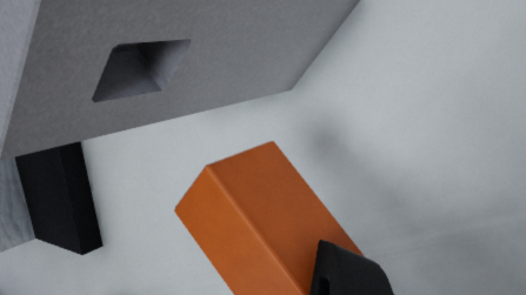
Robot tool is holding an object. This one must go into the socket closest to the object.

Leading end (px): (223, 172)
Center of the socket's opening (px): (143, 70)
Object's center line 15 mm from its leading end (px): (268, 232)
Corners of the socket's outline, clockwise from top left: (113, 44), (193, 38), (165, 90), (90, 103)
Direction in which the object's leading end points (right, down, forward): [-0.61, -0.77, 0.17]
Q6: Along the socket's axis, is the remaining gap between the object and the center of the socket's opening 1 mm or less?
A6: No
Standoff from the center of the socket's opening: 0.0309 m
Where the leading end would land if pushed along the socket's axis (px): (137, 62)
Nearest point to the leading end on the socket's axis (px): (226, 176)
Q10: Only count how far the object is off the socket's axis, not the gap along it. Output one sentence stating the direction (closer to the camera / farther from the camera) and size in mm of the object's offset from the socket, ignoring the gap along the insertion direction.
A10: The object is 3.6 mm closer to the camera.
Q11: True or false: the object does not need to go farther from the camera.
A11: False
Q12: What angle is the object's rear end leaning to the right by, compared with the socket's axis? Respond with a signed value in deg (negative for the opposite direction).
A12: -1
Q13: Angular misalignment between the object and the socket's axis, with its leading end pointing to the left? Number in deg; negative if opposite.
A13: -1
